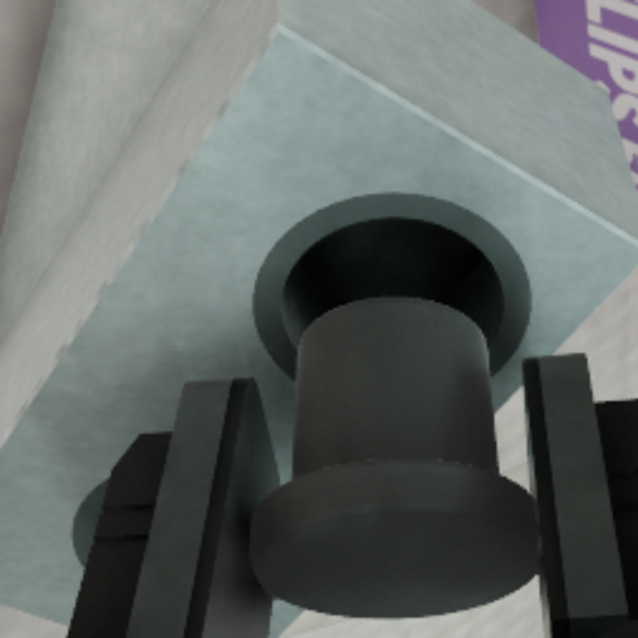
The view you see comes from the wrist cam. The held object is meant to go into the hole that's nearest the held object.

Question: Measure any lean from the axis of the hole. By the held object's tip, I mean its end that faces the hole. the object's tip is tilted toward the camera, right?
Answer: yes

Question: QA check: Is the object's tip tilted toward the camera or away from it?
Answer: The tip is tilted 18.1° toward the camera.

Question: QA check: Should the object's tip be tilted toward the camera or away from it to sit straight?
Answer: The tip should be tilted 18.1° away from the camera.
